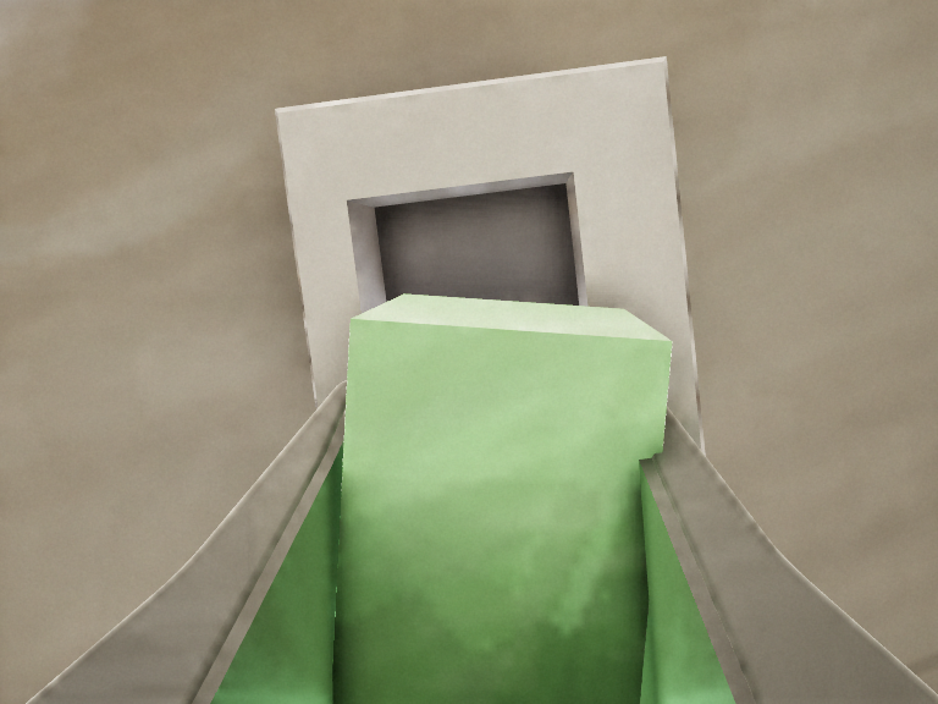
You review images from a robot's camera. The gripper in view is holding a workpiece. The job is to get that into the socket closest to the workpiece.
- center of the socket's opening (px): (478, 351)
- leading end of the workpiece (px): (502, 462)
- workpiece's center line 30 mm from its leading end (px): (495, 538)
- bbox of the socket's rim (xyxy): [346, 171, 609, 522]
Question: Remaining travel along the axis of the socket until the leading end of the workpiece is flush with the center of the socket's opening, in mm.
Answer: Can't tell exactly when looking along the axis: probably 0 to 10 mm. A side view would help.
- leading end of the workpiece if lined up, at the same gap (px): (477, 354)
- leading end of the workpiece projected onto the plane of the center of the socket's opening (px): (503, 456)
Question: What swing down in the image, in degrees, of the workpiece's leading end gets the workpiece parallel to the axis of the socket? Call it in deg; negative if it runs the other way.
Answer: 0
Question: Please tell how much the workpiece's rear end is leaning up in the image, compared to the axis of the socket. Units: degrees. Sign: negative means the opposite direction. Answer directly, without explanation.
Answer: 0
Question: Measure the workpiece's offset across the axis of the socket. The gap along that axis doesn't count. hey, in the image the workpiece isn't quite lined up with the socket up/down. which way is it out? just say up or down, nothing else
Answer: down
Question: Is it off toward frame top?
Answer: No
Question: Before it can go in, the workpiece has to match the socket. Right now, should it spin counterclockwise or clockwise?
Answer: counterclockwise
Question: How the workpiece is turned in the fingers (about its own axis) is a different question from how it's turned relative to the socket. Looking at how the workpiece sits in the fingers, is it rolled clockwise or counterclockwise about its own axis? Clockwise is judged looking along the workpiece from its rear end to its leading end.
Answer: clockwise
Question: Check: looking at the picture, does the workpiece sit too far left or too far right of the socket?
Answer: Too far right
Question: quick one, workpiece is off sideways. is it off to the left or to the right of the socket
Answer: to the right
